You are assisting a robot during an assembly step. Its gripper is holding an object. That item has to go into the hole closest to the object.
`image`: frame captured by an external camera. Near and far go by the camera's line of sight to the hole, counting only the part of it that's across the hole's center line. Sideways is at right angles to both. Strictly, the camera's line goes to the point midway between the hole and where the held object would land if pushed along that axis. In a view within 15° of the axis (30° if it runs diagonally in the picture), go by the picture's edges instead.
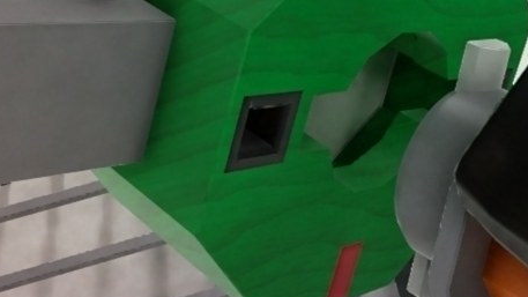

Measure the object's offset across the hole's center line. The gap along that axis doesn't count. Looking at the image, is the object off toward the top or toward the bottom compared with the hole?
It's off toward the bottom of the image.
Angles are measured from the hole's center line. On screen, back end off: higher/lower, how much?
Higher, 4°
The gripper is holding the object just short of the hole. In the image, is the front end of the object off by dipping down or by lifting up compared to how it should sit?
down
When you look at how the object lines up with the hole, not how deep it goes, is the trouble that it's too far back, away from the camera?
No
